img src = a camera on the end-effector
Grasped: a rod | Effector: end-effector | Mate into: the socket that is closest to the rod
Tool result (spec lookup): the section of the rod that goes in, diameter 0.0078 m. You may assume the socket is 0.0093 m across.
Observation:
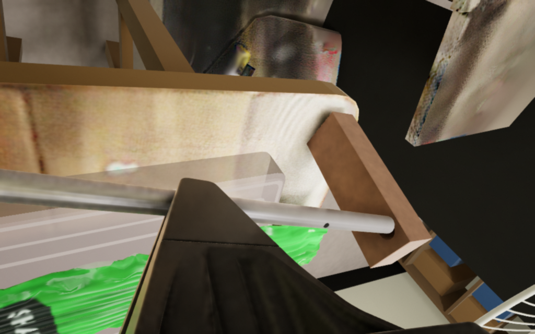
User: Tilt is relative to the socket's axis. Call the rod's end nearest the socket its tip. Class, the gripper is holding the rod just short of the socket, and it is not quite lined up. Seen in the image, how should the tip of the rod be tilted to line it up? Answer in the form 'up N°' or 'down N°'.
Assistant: up 7°
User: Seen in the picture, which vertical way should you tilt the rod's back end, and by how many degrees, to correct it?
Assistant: Down, 7°
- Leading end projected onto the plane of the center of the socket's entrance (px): (398, 223)
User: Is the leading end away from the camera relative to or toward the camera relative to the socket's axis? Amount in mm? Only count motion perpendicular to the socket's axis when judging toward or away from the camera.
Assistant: Toward, 7 mm
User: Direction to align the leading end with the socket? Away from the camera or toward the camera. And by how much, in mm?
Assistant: Away, 7 mm
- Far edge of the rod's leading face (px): (381, 225)
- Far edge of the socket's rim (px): (378, 230)
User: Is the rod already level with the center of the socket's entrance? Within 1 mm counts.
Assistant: No
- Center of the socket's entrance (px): (386, 230)
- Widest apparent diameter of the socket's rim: 20 px
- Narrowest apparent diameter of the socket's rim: 16 px
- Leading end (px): (388, 224)
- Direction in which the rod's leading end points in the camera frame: [0.83, 0.16, 0.54]
